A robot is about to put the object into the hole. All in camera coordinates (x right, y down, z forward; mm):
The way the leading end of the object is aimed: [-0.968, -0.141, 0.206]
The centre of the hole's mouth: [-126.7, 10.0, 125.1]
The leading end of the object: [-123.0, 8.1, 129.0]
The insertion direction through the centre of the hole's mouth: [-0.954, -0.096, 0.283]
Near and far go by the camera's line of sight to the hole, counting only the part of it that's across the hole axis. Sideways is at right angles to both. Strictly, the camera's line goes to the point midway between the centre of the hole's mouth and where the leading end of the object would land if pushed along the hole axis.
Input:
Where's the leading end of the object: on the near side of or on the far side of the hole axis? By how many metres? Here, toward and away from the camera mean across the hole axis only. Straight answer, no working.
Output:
0.0041 m to the far side
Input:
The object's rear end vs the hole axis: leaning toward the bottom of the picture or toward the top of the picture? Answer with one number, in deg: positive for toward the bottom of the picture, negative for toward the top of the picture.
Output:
+1
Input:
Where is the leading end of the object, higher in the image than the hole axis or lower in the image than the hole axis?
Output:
higher
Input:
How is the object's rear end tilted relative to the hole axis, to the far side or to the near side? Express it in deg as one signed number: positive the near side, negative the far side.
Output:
-5
